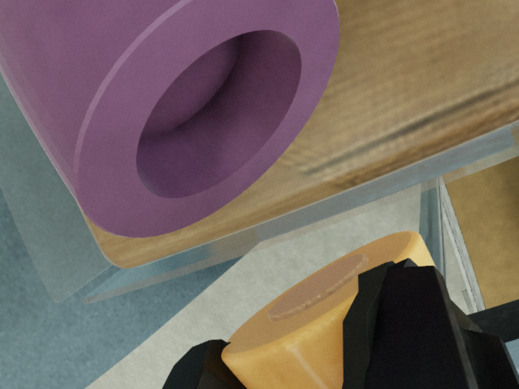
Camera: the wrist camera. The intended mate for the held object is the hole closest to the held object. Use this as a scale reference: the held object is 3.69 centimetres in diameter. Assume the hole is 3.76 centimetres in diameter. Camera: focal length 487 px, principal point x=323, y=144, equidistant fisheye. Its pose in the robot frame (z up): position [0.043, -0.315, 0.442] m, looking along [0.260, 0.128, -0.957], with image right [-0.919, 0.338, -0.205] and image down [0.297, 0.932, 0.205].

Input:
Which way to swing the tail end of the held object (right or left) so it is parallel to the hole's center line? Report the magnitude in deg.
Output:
13° right
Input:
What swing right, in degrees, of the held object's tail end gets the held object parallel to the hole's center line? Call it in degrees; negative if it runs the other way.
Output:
13
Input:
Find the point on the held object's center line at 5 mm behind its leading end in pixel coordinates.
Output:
x=329, y=310
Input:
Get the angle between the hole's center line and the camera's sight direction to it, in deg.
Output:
59
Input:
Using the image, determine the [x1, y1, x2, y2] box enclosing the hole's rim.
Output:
[136, 30, 301, 197]
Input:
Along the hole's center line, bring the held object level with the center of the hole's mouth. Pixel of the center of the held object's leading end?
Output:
x=191, y=157
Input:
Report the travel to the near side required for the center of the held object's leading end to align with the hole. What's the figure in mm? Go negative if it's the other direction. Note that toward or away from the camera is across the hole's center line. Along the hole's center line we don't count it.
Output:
1.1
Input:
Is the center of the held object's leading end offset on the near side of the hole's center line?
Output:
no
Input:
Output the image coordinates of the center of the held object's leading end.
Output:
x=312, y=284
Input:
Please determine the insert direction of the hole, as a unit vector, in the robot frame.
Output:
[0.55, -0.77, -0.32]
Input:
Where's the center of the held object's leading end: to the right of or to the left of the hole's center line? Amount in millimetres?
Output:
9.2 mm left
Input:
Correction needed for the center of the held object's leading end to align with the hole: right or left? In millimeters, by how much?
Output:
9.2 mm right
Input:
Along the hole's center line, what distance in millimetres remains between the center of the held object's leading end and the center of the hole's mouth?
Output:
31.8 mm
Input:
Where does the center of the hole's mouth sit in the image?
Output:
x=225, y=120
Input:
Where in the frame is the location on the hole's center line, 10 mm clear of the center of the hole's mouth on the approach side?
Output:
x=261, y=155
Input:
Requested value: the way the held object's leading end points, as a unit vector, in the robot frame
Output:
[0.25, -0.96, -0.13]
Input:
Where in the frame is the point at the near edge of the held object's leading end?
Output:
x=313, y=312
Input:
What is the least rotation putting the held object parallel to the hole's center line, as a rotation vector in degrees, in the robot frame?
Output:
[12, 1, 20]
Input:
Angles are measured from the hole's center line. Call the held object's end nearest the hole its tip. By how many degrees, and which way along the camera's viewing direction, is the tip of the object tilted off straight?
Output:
19° toward the camera
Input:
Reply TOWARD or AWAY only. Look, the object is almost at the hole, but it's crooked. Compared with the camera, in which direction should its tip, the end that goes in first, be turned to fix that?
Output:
AWAY
